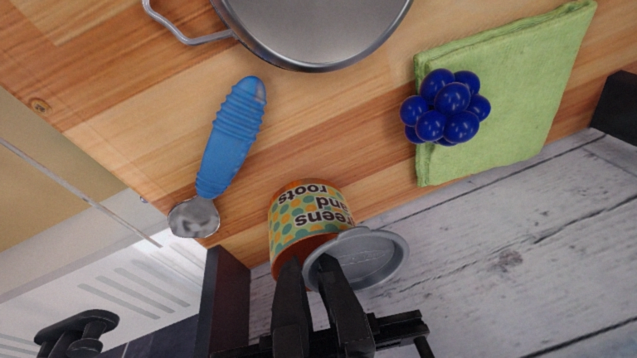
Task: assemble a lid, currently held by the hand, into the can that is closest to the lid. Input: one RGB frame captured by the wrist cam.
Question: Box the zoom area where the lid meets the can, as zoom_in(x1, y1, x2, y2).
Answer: zoom_in(220, 100, 470, 350)
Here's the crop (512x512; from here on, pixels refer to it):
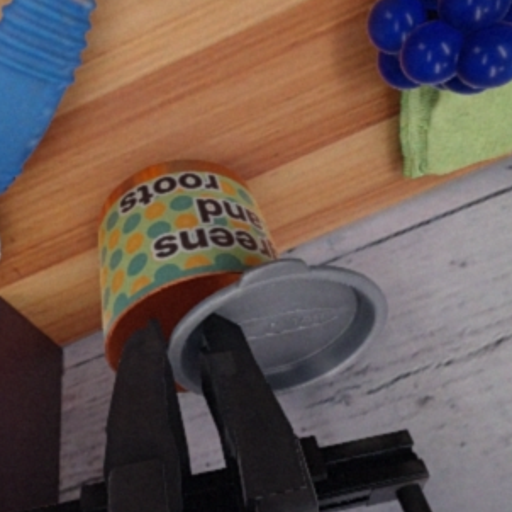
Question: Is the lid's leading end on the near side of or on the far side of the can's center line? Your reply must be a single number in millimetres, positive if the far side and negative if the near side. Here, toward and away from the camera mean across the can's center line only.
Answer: -7
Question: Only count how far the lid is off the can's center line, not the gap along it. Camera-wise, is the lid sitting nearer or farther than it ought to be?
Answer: nearer
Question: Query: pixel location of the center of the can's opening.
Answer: (206, 338)
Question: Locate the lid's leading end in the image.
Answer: (272, 323)
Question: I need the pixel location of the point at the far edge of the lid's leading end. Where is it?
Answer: (281, 366)
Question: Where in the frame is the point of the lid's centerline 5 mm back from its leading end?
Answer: (277, 338)
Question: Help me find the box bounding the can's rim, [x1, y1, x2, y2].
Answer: [108, 273, 297, 391]
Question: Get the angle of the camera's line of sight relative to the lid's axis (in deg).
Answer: 60
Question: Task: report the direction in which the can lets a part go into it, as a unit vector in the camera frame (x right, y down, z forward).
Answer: [-0.19, -0.60, 0.77]
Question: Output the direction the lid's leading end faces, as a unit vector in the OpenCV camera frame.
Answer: [-0.17, -0.63, 0.76]
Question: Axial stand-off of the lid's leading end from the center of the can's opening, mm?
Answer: 6 mm
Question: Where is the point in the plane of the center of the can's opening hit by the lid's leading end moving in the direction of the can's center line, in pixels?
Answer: (267, 308)
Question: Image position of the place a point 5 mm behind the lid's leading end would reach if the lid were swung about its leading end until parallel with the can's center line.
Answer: (278, 338)
